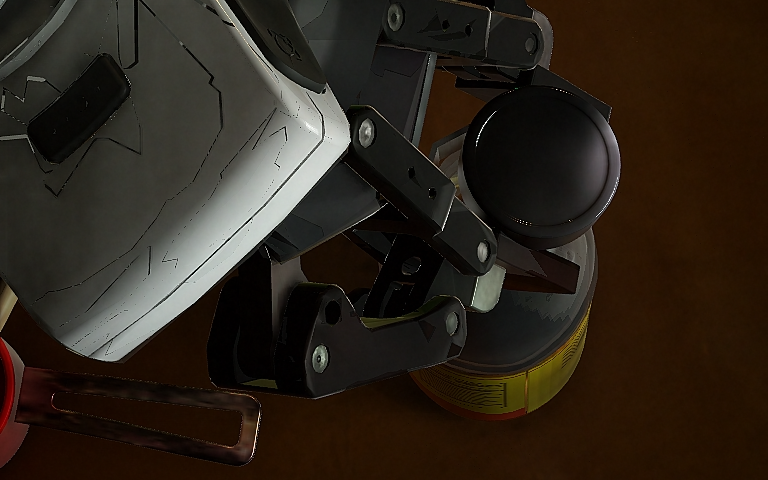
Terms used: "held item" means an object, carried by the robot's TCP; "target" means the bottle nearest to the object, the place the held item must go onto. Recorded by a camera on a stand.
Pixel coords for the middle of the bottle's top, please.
(482, 183)
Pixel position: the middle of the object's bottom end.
(533, 175)
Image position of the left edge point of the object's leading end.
(456, 174)
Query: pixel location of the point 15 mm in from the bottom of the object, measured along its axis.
(541, 162)
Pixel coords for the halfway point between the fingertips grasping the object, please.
(560, 200)
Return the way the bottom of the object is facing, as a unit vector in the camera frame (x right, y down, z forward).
[-0.07, 0.17, 0.98]
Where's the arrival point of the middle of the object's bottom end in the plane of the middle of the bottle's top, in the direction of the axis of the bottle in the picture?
(533, 181)
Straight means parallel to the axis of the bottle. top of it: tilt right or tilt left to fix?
left
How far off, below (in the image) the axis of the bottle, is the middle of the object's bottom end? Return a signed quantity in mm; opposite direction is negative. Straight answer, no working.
-0.2
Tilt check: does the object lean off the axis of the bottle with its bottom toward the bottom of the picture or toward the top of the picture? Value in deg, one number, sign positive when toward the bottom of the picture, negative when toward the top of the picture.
-1
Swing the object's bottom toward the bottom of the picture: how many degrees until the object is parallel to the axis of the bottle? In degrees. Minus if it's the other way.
1
